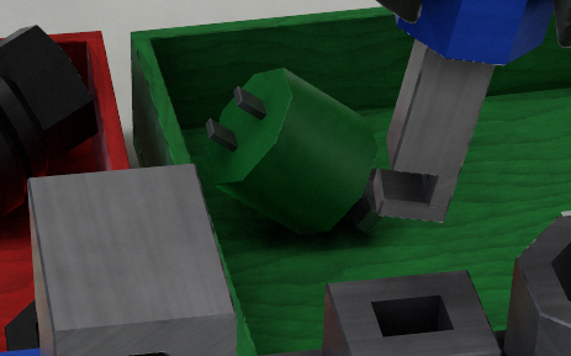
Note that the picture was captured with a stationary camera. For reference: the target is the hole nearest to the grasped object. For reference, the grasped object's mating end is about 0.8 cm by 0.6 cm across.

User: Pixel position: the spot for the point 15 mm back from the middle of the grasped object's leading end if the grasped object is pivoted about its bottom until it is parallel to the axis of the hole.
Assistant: (416, 95)
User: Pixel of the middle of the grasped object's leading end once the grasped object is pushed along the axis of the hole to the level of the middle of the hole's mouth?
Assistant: (399, 299)
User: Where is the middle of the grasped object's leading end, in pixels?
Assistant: (407, 203)
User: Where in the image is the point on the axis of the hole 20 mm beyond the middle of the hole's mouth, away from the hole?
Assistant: (424, 179)
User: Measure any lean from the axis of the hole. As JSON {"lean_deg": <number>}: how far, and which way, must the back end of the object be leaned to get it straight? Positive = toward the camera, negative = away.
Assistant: {"lean_deg": -2.9}
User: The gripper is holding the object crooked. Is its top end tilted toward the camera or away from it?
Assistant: toward
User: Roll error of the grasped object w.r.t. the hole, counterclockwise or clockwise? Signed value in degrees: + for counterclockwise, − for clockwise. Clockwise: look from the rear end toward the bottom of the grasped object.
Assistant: -7.1
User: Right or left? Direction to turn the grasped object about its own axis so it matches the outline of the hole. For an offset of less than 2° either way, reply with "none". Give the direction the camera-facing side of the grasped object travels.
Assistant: right
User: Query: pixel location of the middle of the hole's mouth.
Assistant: (412, 315)
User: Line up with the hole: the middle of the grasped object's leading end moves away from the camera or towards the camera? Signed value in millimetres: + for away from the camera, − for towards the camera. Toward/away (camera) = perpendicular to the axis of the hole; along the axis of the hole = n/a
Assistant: -3.0
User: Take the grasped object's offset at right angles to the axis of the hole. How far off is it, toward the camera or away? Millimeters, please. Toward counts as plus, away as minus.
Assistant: -3.0 mm
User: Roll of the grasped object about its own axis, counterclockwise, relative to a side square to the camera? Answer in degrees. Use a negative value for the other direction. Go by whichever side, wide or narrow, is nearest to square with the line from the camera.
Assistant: 16.9
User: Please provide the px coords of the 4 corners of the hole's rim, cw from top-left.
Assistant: (370, 301), (440, 294), (454, 329), (382, 337)
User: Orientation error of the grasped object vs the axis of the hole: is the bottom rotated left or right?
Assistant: left
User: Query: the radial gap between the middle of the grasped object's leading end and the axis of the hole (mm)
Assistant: 3.4
